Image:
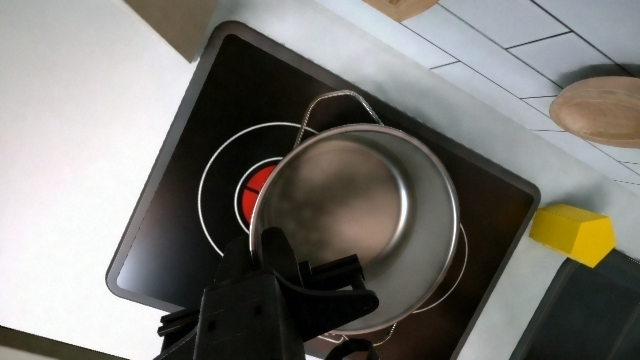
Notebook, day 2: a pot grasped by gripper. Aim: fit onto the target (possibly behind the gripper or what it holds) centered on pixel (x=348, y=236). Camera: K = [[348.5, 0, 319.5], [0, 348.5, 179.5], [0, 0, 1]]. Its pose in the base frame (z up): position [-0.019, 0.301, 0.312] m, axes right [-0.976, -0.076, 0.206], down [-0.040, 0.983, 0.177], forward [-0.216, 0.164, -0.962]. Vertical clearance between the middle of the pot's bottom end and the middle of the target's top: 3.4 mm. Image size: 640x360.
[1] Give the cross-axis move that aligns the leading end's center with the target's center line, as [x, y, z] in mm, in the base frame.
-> [-10.3, 19.9, 0.0]
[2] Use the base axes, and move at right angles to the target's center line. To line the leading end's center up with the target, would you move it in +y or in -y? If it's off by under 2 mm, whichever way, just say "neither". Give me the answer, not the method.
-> +y
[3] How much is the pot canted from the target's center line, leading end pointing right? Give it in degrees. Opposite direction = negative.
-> 0.7
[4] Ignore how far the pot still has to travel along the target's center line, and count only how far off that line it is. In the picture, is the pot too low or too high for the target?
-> It's too high in the picture.
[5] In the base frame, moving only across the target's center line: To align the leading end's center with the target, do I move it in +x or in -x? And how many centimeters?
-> -x, 1.0 cm
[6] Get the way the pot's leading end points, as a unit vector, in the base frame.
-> [-0.01, 0.01, -1.00]
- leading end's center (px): (338, 210)
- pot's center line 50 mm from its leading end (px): (360, 233)
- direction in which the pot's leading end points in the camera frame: [-0.19, -0.17, 0.97]
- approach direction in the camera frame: [-0.21, -0.18, 0.96]
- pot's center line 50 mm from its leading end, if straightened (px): (361, 234)
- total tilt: 0.9°
